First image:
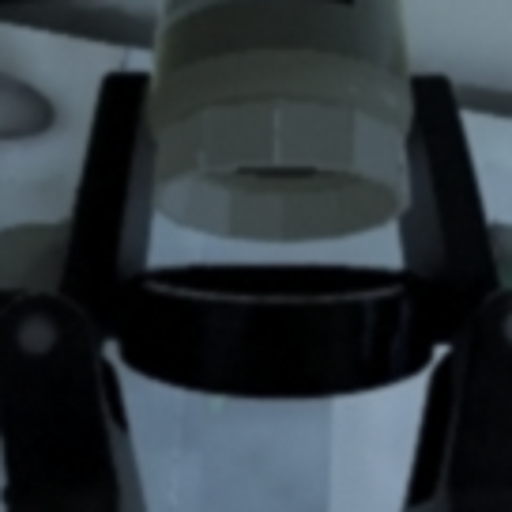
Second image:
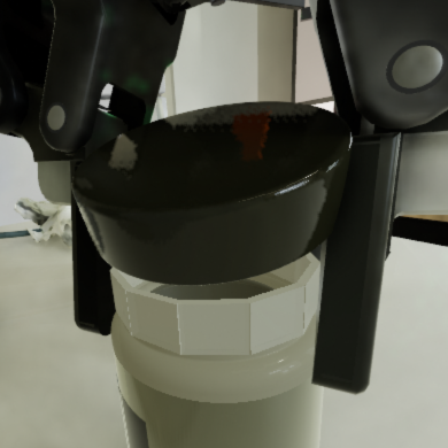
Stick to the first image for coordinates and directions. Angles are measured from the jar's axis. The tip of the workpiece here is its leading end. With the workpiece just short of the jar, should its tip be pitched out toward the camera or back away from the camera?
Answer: Back away from the camera
